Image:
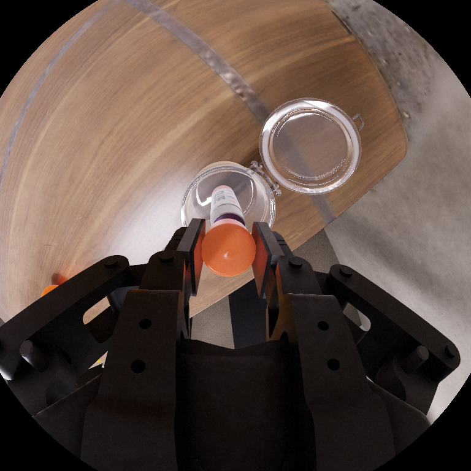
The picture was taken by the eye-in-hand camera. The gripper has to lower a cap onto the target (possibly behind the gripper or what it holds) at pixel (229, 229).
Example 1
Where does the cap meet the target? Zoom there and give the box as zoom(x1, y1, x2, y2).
zoom(160, 200, 270, 310)
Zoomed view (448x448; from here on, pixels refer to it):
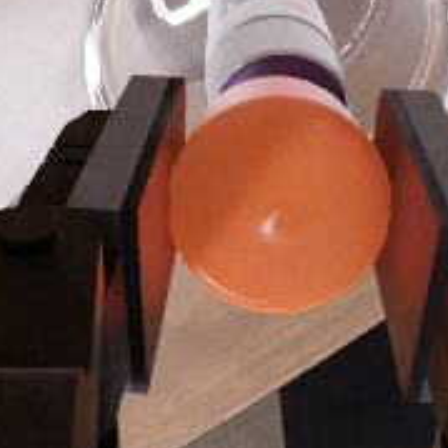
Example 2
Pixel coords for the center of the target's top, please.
(281, 119)
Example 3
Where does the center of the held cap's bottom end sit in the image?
(276, 167)
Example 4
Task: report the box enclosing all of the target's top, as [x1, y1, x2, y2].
[207, 49, 355, 185]
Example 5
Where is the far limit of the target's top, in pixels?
(292, 185)
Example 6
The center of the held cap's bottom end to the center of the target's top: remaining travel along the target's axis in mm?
17 mm
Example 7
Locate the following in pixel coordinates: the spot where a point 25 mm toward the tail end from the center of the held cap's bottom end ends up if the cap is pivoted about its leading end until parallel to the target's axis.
(290, 261)
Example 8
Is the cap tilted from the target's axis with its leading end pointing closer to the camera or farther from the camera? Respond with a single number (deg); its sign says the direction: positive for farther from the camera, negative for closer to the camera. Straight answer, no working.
16
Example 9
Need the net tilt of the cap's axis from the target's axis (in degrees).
16 degrees
